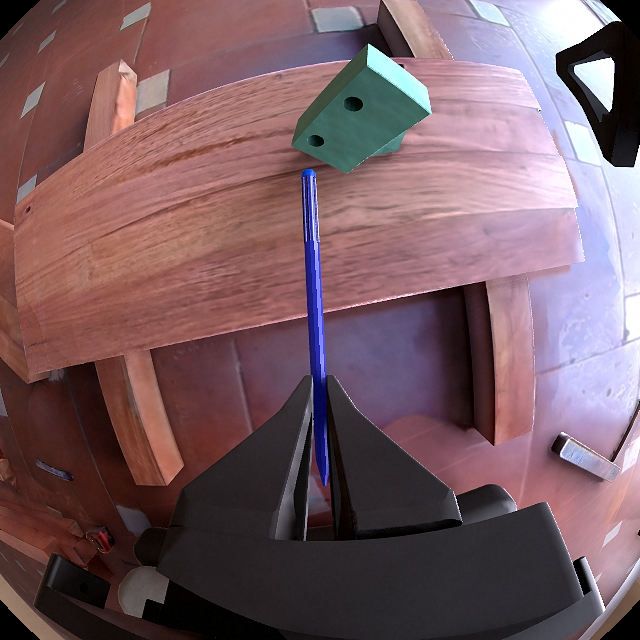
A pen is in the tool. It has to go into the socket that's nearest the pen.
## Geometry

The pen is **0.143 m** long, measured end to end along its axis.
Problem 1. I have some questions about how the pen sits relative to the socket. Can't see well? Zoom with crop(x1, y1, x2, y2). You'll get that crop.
crop(200, 70, 380, 250)
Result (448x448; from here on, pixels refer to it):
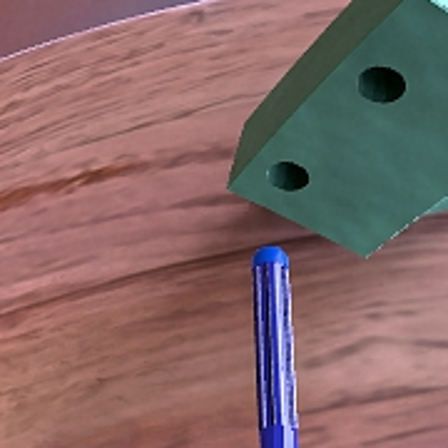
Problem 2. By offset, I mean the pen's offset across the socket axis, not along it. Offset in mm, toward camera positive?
7.5 mm
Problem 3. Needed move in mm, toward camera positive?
-7.5 mm
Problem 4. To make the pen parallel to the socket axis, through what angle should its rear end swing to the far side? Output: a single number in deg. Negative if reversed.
-5.0
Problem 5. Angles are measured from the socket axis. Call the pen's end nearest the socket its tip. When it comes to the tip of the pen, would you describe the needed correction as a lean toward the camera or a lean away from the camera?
Away
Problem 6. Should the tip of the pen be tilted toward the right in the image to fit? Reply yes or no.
yes
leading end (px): (269, 253)
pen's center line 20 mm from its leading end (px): (273, 343)
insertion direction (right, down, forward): [0.13, -0.97, 0.19]
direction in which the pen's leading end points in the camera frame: [-0.05, -1.00, 0.08]
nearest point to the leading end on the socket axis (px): (267, 276)
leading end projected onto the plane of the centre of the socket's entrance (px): (290, 152)
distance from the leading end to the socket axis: 7.5 mm
